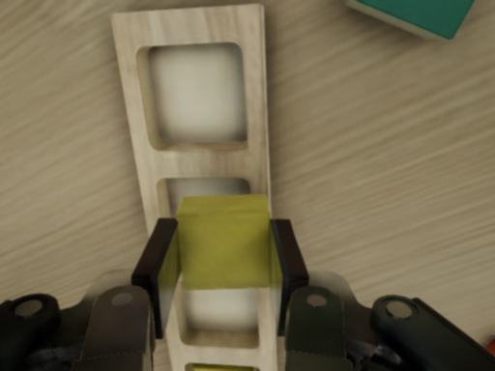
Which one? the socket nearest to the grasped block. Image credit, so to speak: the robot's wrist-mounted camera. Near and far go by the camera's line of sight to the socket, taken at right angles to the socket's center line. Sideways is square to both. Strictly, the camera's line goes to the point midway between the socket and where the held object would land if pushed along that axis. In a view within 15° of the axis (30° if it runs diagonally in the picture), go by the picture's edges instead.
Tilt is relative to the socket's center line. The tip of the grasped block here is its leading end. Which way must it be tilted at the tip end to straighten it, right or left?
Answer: right

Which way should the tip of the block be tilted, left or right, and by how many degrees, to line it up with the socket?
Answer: Right, 7 degrees

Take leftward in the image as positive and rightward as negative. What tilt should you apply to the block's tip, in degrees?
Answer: -7°

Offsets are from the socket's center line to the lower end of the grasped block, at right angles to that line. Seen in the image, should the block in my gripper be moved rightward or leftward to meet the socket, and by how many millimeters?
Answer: Leftward, 9 mm

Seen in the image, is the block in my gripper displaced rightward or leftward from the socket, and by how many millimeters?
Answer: Rightward, 9 mm

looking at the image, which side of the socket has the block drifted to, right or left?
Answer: right

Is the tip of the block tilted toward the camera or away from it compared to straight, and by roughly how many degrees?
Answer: Away from the camera, 4°

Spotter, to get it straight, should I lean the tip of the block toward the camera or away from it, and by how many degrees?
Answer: Toward the camera, 4°

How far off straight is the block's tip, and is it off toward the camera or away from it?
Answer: 4°, away from the camera

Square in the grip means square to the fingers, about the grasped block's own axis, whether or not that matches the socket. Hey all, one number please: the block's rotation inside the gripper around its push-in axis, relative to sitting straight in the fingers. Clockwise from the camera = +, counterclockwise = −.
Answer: -3°

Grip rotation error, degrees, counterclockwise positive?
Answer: +3°

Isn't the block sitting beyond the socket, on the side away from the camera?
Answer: No

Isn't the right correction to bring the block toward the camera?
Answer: No
